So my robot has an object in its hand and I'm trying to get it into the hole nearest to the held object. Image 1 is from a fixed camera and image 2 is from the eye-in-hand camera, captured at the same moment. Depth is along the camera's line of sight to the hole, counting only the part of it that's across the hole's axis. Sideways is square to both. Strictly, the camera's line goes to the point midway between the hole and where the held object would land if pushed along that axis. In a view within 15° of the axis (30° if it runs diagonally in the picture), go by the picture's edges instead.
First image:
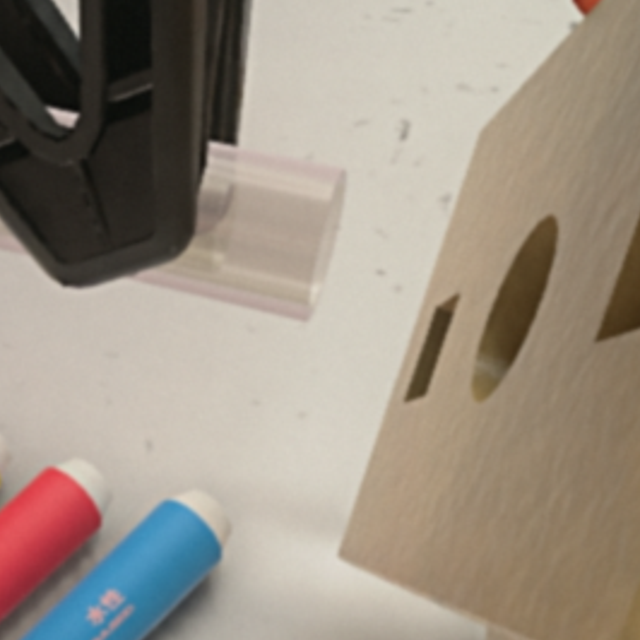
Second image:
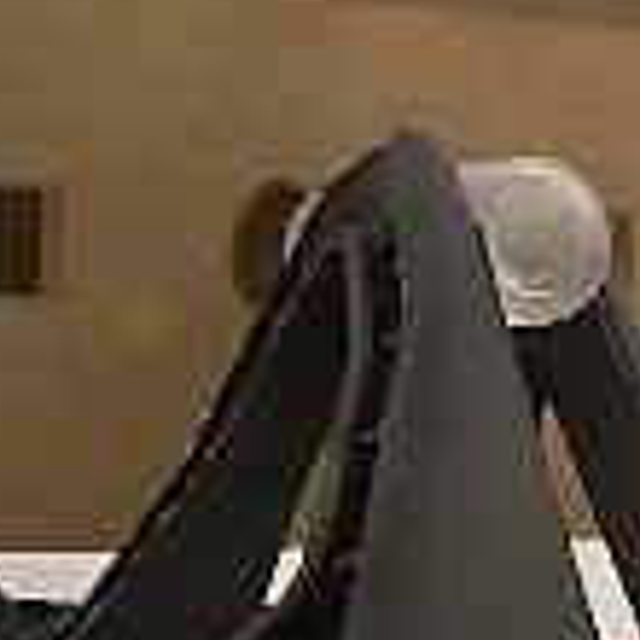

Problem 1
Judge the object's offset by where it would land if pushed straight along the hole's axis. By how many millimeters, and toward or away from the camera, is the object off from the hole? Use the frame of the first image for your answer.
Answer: 1.6 mm toward the camera.

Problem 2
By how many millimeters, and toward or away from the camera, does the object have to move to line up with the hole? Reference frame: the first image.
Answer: 1.6 mm away from the camera.

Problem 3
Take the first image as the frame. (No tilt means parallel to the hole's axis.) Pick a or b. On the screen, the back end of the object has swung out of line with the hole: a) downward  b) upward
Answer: a

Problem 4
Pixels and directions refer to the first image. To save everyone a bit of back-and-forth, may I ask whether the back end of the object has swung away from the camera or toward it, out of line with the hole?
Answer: Away

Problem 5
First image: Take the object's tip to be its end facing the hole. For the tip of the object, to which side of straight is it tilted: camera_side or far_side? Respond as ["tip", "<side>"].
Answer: ["tip", "camera_side"]
